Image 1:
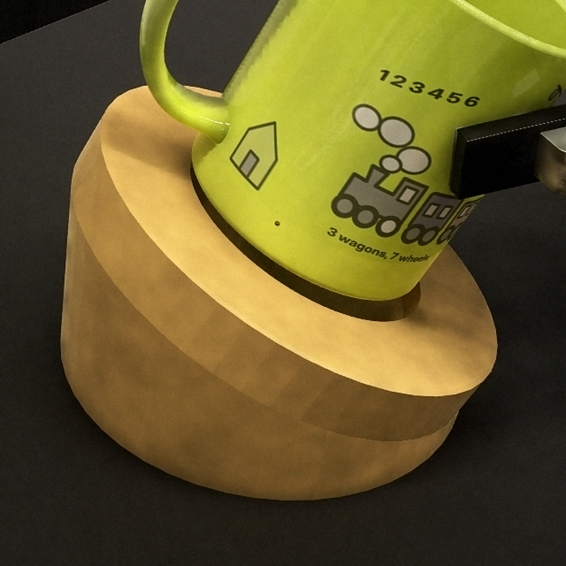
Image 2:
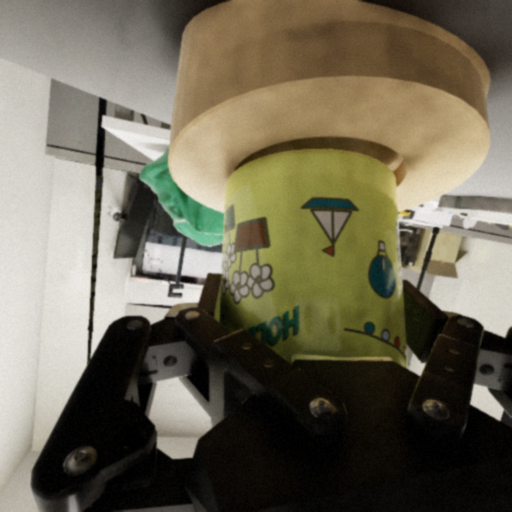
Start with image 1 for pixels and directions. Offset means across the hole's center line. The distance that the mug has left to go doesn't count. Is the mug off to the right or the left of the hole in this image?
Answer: The left

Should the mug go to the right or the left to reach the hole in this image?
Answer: The right

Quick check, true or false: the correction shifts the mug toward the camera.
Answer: True

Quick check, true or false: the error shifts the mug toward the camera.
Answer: False

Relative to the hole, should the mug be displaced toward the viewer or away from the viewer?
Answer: Toward the viewer
